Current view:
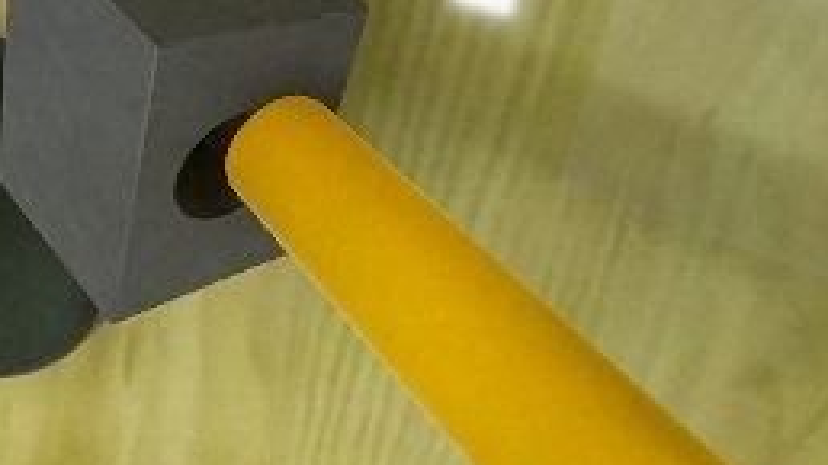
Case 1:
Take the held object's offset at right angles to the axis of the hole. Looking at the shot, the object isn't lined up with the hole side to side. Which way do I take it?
Left
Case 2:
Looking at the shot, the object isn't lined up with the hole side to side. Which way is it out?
Right
